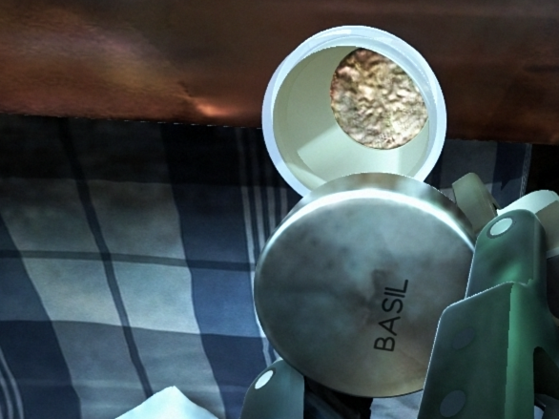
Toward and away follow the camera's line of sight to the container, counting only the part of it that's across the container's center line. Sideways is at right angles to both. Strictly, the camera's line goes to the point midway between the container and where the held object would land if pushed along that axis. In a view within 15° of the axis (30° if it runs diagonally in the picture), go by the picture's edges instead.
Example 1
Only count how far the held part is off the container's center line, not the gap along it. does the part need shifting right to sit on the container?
no

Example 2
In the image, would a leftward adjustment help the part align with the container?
Yes

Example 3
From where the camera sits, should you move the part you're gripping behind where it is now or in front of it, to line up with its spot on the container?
In front

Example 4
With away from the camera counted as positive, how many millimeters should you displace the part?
-22 mm
